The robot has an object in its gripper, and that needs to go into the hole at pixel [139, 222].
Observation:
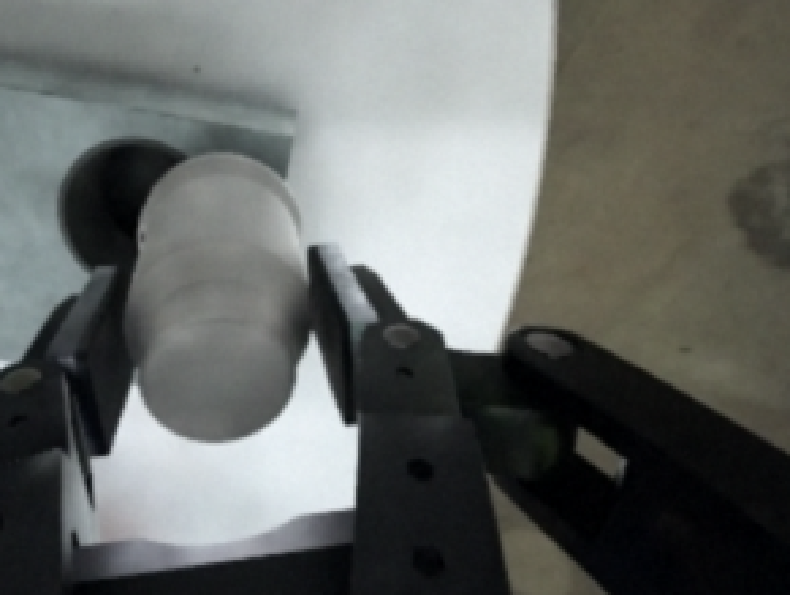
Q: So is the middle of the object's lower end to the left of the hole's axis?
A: no
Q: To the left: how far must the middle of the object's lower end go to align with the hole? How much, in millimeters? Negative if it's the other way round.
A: 26
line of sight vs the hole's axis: 27°
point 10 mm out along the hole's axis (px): [129, 234]
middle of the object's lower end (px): [221, 230]
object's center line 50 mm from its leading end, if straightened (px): [183, 319]
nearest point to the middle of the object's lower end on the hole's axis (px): [134, 228]
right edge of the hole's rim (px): [217, 224]
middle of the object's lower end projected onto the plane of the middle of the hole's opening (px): [224, 224]
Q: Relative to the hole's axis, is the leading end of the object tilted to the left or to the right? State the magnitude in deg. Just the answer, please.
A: left, 9°
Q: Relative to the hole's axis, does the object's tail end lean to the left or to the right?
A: right
